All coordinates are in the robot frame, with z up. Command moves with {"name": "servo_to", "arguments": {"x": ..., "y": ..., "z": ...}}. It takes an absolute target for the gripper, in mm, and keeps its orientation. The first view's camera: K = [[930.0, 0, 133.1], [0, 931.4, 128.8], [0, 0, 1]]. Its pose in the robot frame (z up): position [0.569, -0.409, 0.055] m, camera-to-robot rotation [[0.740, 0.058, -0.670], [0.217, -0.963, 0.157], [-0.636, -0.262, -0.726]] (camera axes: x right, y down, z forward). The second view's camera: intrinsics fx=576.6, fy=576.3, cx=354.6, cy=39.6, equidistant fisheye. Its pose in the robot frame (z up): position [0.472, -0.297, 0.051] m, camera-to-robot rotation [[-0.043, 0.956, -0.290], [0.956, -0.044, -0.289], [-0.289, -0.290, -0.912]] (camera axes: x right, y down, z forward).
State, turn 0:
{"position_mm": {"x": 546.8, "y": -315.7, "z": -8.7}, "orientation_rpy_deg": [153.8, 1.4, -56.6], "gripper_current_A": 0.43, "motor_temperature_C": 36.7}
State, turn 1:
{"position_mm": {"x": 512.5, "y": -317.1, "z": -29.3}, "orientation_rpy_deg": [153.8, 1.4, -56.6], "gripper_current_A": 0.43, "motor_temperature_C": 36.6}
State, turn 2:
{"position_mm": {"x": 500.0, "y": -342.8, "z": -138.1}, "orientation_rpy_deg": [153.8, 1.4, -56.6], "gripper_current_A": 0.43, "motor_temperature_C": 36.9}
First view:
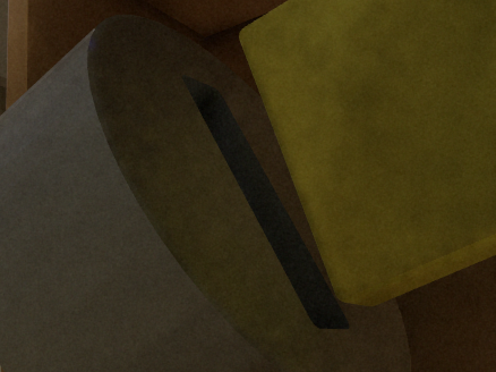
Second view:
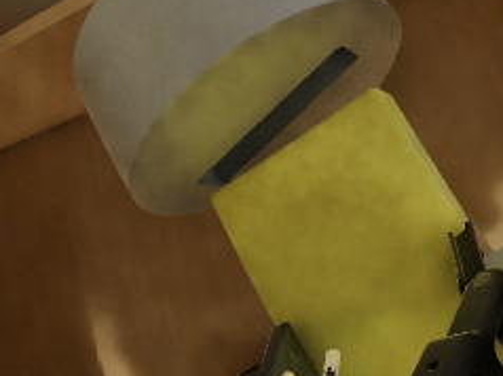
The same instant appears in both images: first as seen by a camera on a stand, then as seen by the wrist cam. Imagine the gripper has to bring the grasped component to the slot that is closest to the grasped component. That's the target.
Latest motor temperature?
36.9 C
